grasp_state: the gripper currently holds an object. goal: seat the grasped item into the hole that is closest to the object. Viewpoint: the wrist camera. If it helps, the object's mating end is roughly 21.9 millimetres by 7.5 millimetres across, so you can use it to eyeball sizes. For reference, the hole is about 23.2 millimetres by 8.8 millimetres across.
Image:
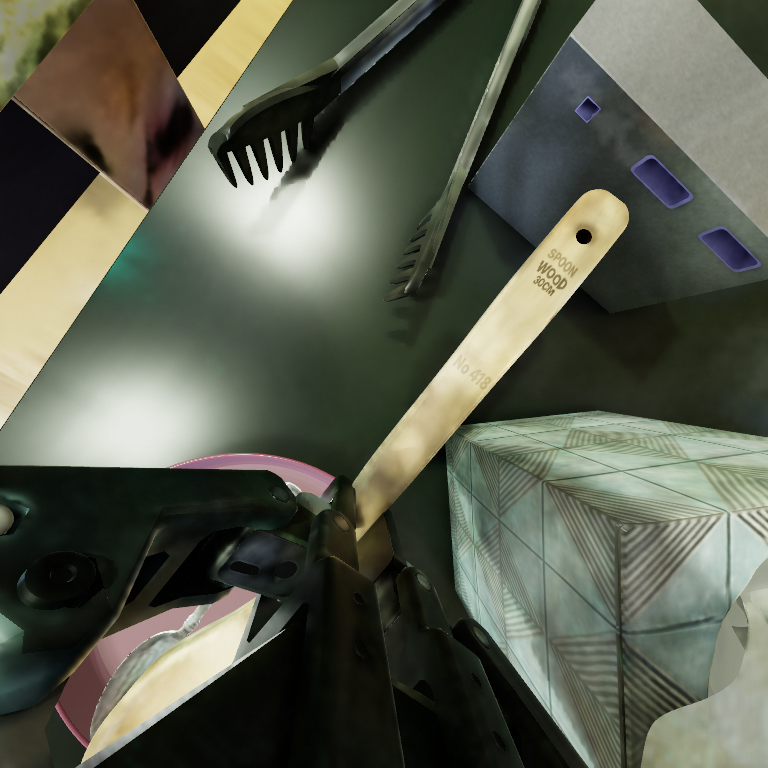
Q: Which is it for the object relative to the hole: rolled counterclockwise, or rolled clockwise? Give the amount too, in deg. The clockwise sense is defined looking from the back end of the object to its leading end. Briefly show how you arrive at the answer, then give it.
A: Across its leading end, its midline runs from [598, 191] to [624, 211]
Matched to the hole, that would run from [600, 189] to [622, 212]
So it's rolled about 10° counterclockwise
So: 10° counterclockwise

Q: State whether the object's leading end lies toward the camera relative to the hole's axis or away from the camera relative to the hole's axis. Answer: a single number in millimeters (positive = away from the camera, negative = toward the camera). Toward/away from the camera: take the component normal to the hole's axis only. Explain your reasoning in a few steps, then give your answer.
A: Leading end at [611, 201], hole at [661, 182]
Gap along the axis ≈ 21.3 mm
Pushed straight in, it lands at [640, 160]
Its miss has a component of 14.6 px toward the camera
Scale that way ≈ 2.56 px/mm
Offset = 14.6 / 2.56 = 5.7 mm
So: -5.7

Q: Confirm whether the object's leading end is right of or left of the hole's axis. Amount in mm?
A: 11.6 mm left

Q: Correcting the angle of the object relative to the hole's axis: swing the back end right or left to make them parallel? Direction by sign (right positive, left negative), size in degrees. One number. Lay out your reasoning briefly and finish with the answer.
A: Leading end at [611, 201]
50 mm back along its center line: [534, 295]
If it were straight, that would be at [540, 299]
The difference has a component of 7.7 px left
At about 2.62 px/mm, that's 7.7 / 2.62 = 2.9 mm
Its back end leans asin(2.9 / 50) = 3° that way, so its leading end points right
So: 3

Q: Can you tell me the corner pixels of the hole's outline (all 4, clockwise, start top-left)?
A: [631, 170], [652, 156], [691, 195], [669, 207]

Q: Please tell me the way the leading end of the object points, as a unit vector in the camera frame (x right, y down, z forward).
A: [0.64, -0.77, 0.04]

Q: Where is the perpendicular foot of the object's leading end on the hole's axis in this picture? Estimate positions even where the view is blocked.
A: [632, 223]

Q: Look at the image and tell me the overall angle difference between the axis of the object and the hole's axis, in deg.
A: 3
